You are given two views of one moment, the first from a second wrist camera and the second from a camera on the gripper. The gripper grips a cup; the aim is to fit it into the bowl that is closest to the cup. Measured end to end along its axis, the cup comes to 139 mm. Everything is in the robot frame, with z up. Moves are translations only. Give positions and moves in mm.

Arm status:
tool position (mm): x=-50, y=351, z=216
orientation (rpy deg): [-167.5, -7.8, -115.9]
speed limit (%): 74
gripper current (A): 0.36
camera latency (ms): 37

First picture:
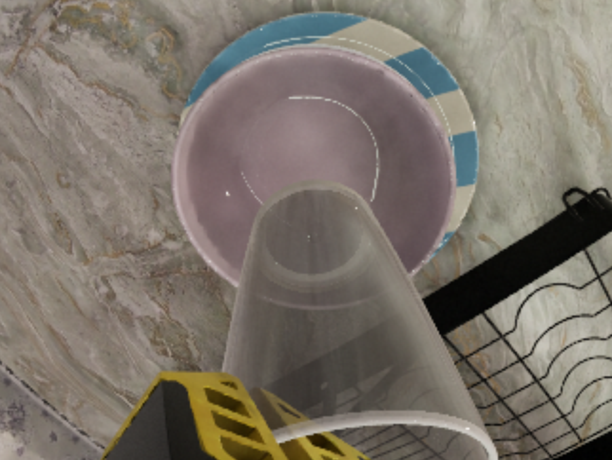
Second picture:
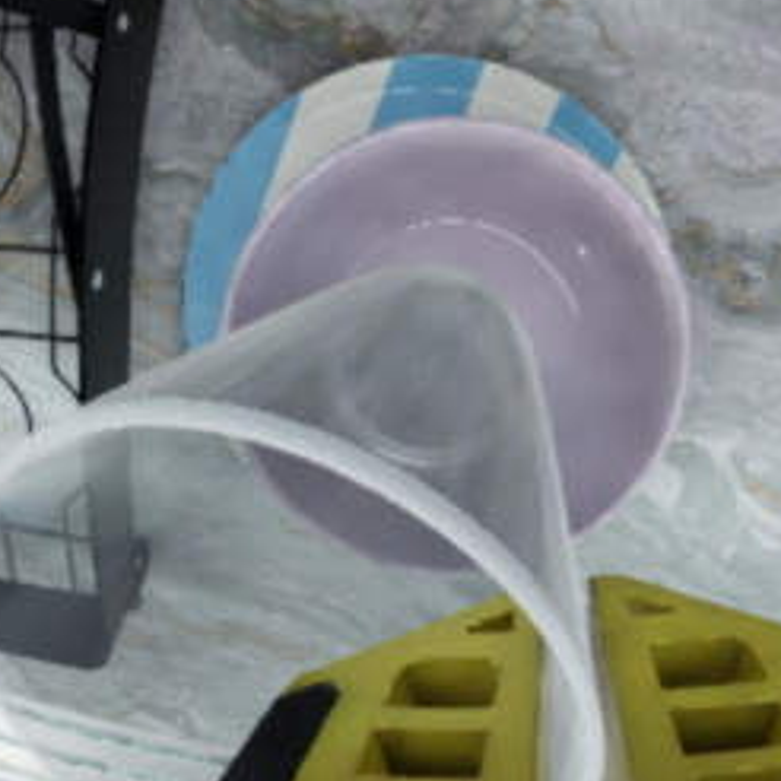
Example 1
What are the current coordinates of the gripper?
x=-50, y=351, z=216

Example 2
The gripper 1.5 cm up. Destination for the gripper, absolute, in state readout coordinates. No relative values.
x=-50, y=351, z=231
